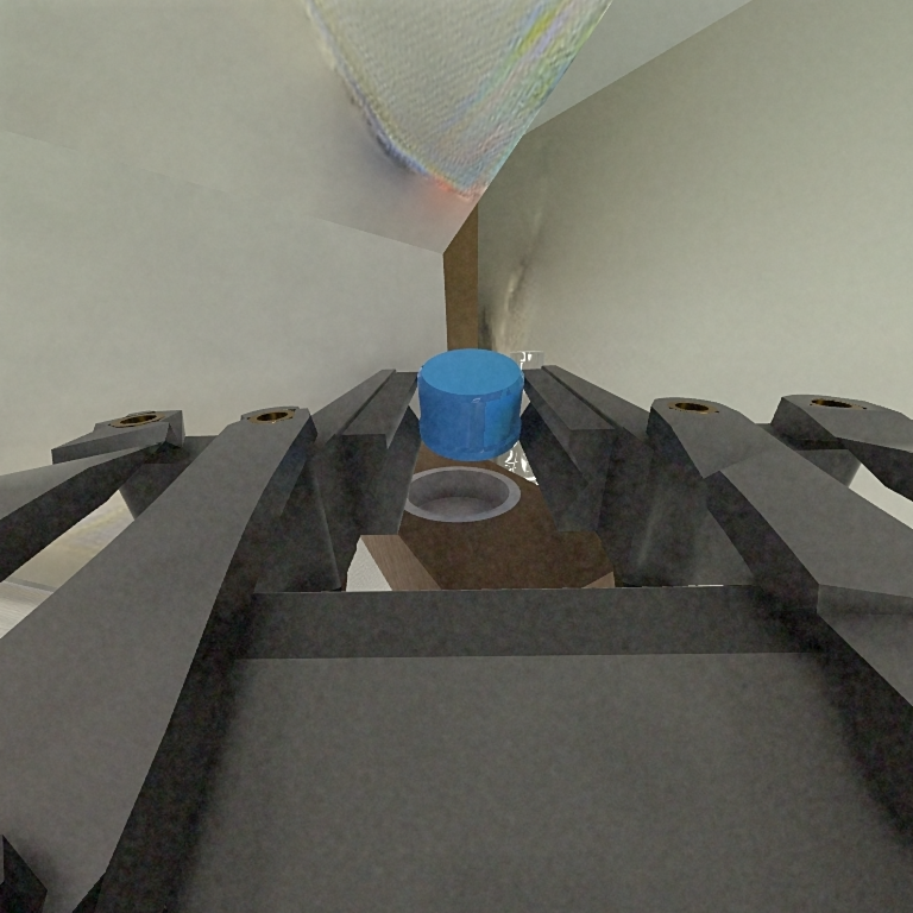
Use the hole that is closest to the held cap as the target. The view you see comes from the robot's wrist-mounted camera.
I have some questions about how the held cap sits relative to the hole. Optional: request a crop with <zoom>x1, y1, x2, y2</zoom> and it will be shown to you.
<zoom>310, 270, 590, 550</zoom>
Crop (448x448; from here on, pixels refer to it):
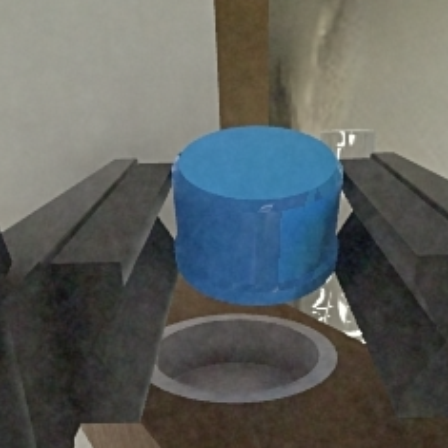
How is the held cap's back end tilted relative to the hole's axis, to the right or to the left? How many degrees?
0°
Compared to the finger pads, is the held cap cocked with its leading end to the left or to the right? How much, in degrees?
1° left
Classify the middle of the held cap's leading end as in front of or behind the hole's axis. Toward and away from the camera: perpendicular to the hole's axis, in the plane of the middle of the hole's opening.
In front
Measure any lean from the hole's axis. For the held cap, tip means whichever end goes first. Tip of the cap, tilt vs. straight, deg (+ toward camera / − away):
-21°
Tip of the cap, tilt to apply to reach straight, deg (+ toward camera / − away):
21°
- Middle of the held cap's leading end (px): (255, 252)
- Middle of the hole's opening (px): (236, 350)
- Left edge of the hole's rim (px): (154, 350)
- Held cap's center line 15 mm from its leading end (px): (256, 187)
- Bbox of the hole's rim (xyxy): [153, 319, 319, 392]
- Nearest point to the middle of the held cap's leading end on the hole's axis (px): (235, 247)
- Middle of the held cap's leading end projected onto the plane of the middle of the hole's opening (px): (255, 358)
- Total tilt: 21°
